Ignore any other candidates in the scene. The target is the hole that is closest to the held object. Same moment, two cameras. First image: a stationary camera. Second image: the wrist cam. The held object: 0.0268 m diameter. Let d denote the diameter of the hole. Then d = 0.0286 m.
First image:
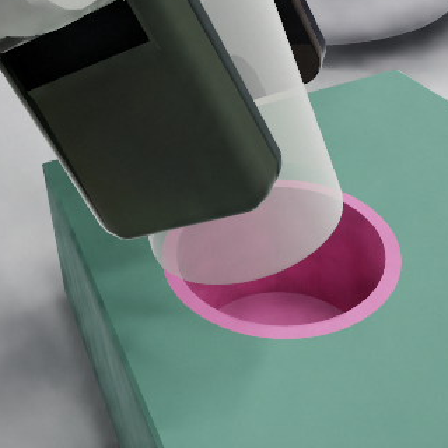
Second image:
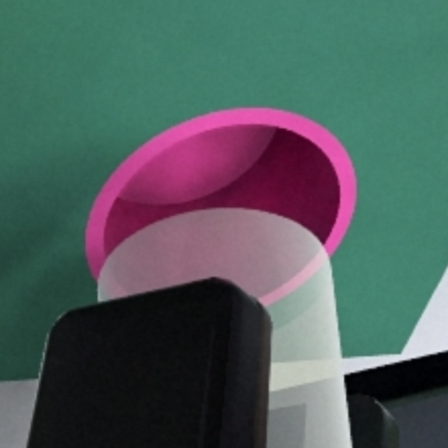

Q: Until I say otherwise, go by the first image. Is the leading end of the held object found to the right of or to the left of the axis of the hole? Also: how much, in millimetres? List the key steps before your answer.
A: Leading end at [245, 217], hole at [278, 247]
Gap along the axis ≈ 5.3 mm
Pushed straight in, it lands at [247, 248]
Its miss has a component of 31.8 px to the left
Scale that way ≈ 7.21 px/mm
Offset = 31.8 / 7.21 = 4.4 mm
Final answer: left, 4.4 mm
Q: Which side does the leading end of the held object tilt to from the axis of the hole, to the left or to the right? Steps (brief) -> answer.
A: Leading end at [245, 217]
10 mm back along its center line: [225, 155]
If it were straight, that would be at [242, 155]
The difference has a component of 16.9 px to the left
At about 7.62 px/mm, that's 16.9 / 7.62 = 2.2 mm
Its back end leans asin(2.2 / 10) = 13° that way, so its leading end points to the right
Final answer: right
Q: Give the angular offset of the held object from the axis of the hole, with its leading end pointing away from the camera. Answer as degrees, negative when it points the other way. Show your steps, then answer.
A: Leading end at [245, 217]
10 mm back along its center line: [225, 155]
If it were straight, that would be at [242, 155]
The difference has a component of 2.0 px further from the camera
At about 4.16 px/mm, that's 2.0 / 4.16 = 0.5 mm
Its back end leans asin(0.5 / 10) = 3° that way, so its leading end points nearer to the camera
Final answer: -3
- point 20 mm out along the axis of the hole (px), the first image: [275, 122]
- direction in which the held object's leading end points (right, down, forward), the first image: [0.29, 0.90, 0.33]
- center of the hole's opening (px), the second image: [225, 226]
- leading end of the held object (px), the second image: [215, 283]
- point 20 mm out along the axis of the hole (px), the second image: [280, 353]
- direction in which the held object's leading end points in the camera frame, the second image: [-0.13, -0.83, 0.54]
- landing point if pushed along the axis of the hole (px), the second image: [202, 252]
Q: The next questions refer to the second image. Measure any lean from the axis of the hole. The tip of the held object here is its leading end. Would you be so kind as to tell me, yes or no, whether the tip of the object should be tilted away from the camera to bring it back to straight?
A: Yes
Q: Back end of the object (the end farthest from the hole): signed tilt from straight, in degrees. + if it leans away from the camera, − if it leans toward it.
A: 5°
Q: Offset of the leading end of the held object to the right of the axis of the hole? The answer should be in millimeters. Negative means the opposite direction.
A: -3.6
